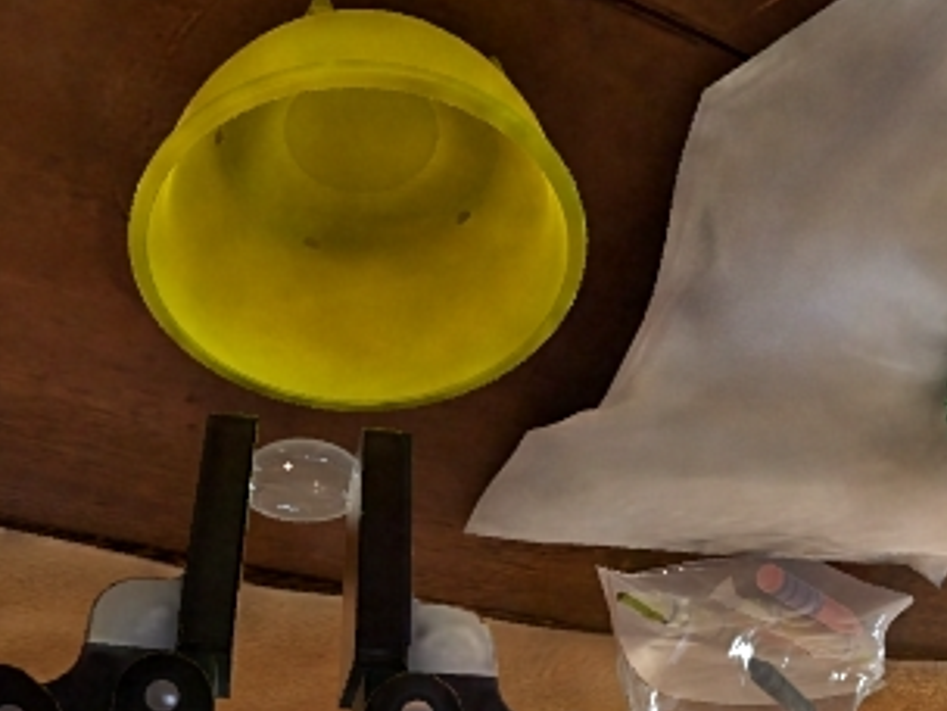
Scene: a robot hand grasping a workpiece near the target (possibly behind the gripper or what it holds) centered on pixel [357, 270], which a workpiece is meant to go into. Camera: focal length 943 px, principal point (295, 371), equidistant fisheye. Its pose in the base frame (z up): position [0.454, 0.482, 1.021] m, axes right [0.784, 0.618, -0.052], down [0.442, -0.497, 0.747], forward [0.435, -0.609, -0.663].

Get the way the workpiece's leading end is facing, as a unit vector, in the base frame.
[-0.09, 0.10, -0.99]

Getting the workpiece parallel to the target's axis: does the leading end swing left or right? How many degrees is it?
0.4° right

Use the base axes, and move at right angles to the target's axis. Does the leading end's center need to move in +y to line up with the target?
yes

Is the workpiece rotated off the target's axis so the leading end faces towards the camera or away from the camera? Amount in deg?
7.7° towards

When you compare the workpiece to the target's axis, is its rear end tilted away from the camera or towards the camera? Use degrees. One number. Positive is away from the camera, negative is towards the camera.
+7.7

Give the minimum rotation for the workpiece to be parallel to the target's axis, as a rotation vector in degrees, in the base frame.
[-6, -5, 0]

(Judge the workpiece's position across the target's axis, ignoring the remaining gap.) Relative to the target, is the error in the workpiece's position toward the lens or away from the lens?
Away from the lens

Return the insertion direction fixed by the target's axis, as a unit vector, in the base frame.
[0.00, 0.00, -1.00]

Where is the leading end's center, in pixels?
(304, 450)

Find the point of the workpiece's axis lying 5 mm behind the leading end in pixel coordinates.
(302, 479)

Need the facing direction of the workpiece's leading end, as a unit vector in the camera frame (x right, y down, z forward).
[0.04, -0.83, 0.56]

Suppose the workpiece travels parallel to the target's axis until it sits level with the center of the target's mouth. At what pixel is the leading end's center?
(305, 431)

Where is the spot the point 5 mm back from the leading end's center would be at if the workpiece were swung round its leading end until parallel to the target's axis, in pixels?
(302, 477)

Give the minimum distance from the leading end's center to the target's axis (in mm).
34.8
